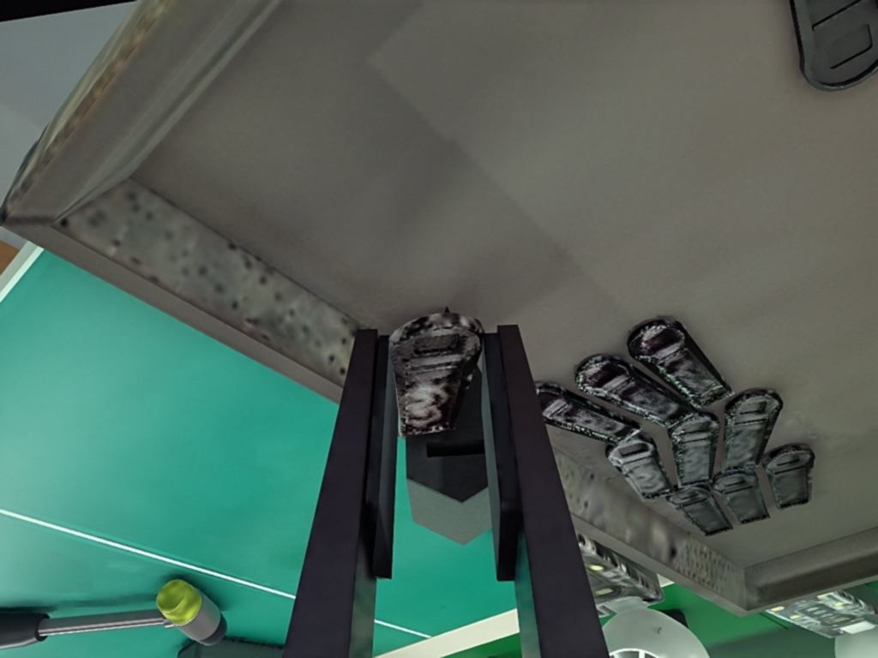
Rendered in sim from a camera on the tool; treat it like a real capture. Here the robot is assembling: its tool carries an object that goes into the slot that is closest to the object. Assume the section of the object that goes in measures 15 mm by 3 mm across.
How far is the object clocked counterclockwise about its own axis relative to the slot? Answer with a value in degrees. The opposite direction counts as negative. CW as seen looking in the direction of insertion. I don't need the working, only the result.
+8
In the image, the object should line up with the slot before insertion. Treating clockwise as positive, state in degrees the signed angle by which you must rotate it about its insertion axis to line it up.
+8°
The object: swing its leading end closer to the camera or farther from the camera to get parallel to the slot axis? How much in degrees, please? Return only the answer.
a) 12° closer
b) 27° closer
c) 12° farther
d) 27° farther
a
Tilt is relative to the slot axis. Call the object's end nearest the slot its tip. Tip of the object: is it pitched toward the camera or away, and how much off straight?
Away, 12°
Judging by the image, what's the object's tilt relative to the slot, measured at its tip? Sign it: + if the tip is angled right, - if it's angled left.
-5°
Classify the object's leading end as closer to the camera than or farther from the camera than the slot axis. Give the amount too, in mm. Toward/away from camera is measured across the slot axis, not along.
farther, 5.3 mm
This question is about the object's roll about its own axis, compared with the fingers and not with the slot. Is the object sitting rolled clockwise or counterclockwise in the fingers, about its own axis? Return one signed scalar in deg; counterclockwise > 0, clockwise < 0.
+9
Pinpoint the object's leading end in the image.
[426, 428]
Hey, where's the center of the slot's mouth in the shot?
[457, 448]
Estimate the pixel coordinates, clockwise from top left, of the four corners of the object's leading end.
[398, 427], [453, 418], [455, 429], [399, 437]
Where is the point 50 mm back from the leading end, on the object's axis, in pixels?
[437, 335]
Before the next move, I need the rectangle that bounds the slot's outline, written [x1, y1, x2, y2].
[426, 438, 490, 457]
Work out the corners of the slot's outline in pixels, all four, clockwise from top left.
[426, 442], [488, 438], [490, 453], [426, 457]
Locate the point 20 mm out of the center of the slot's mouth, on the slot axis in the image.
[456, 402]
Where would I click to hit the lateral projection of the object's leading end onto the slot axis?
[457, 443]
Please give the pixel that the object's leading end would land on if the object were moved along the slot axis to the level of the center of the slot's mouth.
[427, 432]
